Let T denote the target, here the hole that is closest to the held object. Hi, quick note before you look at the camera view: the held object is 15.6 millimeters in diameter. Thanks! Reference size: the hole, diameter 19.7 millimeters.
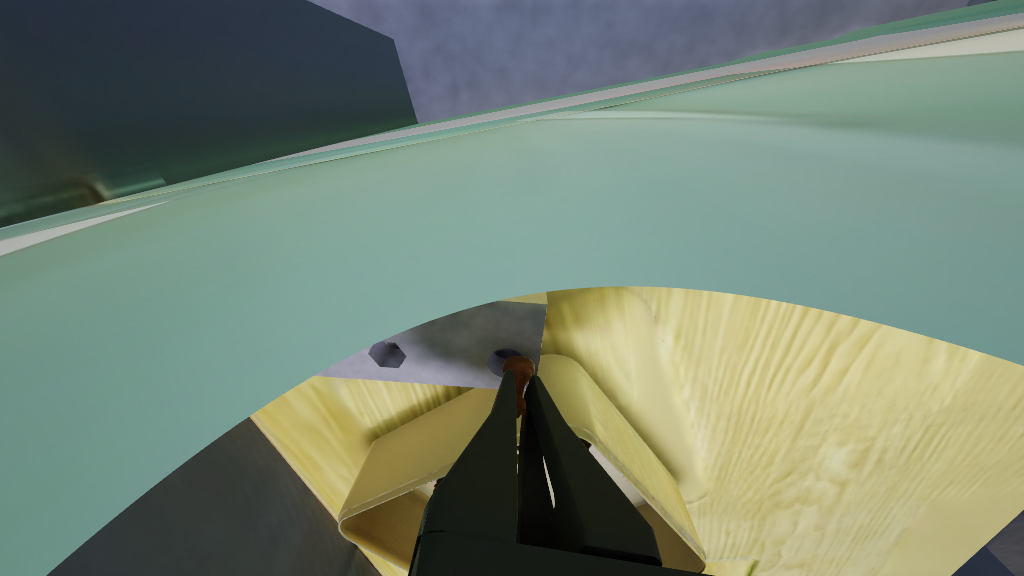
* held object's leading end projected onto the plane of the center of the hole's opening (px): (519, 358)
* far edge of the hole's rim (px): (506, 378)
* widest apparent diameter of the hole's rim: 39 px
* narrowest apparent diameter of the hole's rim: 29 px
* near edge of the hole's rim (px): (507, 348)
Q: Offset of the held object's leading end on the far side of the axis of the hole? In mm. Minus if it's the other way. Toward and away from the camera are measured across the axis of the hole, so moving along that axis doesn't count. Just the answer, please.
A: -4
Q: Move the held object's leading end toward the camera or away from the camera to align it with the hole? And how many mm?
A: 4 mm away
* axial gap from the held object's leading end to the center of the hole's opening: 5 mm
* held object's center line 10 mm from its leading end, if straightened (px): (518, 380)
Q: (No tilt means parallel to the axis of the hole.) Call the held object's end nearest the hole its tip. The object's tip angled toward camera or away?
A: toward
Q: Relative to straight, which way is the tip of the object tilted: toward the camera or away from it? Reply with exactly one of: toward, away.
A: toward
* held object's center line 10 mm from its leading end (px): (517, 383)
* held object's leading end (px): (518, 365)
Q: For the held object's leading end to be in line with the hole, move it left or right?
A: left
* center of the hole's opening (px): (506, 363)
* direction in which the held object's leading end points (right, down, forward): [0.09, -0.67, 0.74]
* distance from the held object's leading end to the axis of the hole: 7 mm
